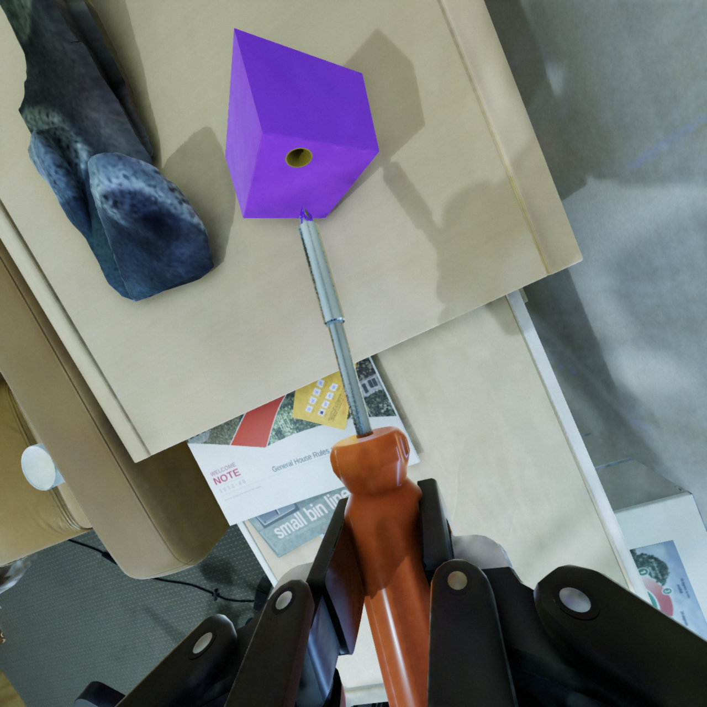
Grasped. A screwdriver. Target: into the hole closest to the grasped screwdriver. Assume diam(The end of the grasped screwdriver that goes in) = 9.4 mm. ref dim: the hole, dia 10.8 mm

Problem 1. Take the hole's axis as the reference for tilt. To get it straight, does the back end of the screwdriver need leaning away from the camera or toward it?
Away from the camera

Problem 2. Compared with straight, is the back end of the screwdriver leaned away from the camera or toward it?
Toward the camera

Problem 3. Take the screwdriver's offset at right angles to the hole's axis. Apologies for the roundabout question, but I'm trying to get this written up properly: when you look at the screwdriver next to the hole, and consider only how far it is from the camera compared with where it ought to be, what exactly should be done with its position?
Move it closer to the camera

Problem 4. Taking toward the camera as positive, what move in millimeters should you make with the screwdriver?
3.5 mm

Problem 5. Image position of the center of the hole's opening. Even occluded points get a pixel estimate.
[299, 158]

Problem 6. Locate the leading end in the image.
[302, 207]

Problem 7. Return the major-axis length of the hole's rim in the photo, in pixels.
25 px

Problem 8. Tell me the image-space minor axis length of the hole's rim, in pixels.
17 px

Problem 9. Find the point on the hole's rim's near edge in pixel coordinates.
[296, 149]

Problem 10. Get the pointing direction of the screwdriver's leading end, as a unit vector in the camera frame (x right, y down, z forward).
[-0.27, -0.94, 0.19]

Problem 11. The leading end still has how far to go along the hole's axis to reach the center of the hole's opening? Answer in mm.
18.3 mm

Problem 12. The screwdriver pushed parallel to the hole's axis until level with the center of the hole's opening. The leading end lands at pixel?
[291, 165]

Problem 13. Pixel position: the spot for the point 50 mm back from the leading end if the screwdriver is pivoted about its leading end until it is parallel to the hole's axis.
[330, 314]

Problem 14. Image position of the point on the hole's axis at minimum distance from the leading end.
[310, 201]

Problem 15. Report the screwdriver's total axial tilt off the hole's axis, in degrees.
18.5°
